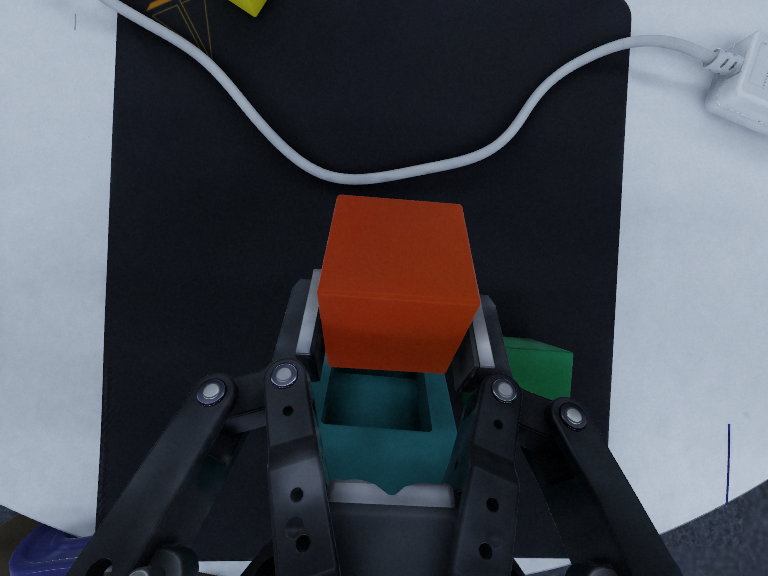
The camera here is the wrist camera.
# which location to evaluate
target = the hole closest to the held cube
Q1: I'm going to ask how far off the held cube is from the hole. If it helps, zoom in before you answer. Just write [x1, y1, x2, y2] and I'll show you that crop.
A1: [190, 110, 550, 470]
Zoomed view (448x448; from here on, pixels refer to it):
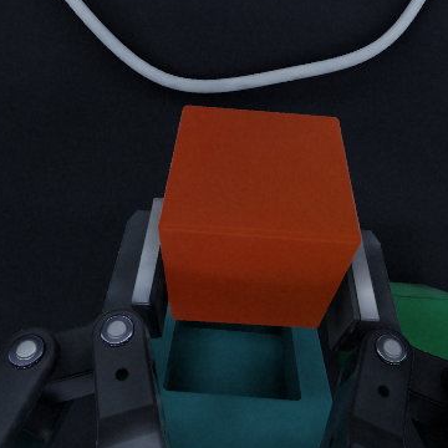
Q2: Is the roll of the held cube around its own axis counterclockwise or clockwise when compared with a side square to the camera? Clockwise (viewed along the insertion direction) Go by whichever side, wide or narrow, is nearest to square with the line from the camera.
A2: Counterclockwise
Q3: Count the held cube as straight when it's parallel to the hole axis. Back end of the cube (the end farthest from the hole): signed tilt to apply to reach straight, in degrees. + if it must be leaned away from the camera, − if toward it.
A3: 20°
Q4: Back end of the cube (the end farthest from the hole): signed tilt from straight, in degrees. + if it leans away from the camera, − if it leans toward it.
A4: -20°
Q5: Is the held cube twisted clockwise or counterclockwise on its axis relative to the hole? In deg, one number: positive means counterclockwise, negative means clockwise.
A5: 0
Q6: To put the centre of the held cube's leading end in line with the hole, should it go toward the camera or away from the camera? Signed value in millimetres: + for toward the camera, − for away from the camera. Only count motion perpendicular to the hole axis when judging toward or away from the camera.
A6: 3.1
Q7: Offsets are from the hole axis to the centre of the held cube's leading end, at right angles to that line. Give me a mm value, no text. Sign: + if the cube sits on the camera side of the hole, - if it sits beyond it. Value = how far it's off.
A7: -3.1
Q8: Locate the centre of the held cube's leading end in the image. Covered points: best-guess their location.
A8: (246, 262)
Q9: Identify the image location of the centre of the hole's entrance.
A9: (234, 341)
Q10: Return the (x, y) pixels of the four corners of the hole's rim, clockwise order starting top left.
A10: (180, 293), (287, 304), (302, 401), (162, 390)
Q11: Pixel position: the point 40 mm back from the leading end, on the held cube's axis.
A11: (258, 187)
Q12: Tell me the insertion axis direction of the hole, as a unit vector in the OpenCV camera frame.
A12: [-0.13, 0.85, 0.51]
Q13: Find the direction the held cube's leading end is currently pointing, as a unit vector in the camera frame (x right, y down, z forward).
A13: [-0.07, 0.63, 0.77]
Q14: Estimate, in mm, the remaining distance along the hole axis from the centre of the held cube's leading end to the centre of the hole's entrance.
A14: 38.1 mm
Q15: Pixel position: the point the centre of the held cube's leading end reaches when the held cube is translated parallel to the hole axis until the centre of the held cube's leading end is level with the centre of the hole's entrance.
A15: (234, 335)
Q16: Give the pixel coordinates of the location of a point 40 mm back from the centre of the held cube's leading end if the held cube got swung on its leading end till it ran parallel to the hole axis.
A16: (263, 163)
